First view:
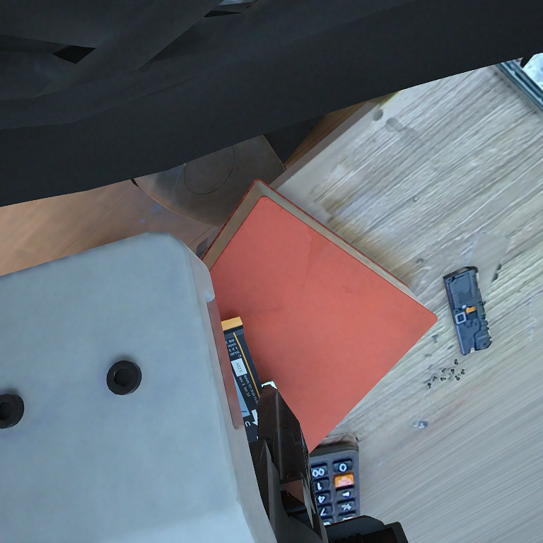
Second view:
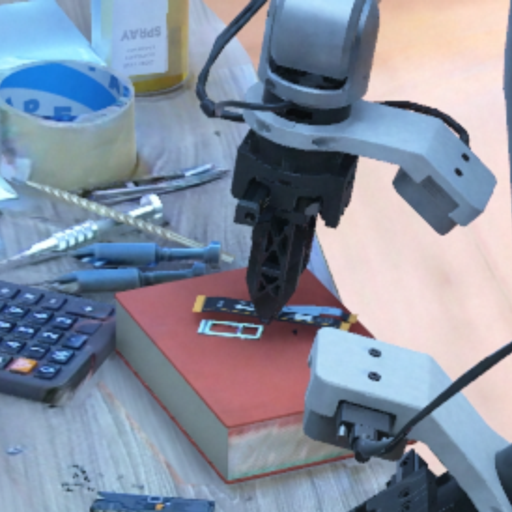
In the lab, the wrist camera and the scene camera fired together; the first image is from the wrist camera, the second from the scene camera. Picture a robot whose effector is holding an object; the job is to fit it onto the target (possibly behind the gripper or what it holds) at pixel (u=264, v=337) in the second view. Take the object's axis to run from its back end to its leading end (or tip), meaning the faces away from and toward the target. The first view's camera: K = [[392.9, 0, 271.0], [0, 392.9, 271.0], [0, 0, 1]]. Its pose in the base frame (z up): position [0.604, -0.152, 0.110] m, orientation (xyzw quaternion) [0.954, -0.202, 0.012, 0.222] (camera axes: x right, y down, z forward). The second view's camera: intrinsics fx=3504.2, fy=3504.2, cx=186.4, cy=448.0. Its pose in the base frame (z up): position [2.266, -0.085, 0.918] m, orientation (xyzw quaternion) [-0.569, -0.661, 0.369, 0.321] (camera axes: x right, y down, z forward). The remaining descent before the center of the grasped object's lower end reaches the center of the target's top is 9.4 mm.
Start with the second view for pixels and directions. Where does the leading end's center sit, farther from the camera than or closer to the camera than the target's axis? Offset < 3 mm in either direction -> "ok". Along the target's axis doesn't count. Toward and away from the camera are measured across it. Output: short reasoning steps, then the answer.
The second view: leading end at (273, 315), target at (264, 337)
The first view: leading end at (246, 391), target at (264, 377)
Let g be the gap along the axis, d the offset away from the second view's camera, and s the offset to the right in the second view
s ≈ 5.1 mm
In the second view it looks 12.6 mm out along the axis: 0.87 g + 0.49 d = 12.6
In the first view it looks -10.1 mm across the axis (right is positive): -0.92 d - 0.39 s = -10.1
Solving: g = 9.5 mm, d = 8.8 mm
So: farther

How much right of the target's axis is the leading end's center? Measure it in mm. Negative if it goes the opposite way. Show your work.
Leading end at (273, 315), target at (264, 337)
Gap along the axis ≈ 9.4 mm
Pushed straight on, it lands at (273, 330)
Its miss has a component of 9.1 px right
Scale that way ≈ 1.78 px/mm
Offset = 9.1 / 1.78 = 5.1 mm
So: 5.1
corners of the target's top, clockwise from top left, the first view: (262, 193), (442, 317), (265, 500), (92, 436)
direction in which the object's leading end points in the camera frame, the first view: [-0.10, -0.41, 0.90]
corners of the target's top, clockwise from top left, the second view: (112, 292), (297, 255), (422, 384), (227, 427)
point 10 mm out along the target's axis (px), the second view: (264, 322)
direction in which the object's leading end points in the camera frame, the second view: [-0.01, 0.86, 0.52]
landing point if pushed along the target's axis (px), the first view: (245, 378)

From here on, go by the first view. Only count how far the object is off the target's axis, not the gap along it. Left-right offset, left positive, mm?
10.2 mm
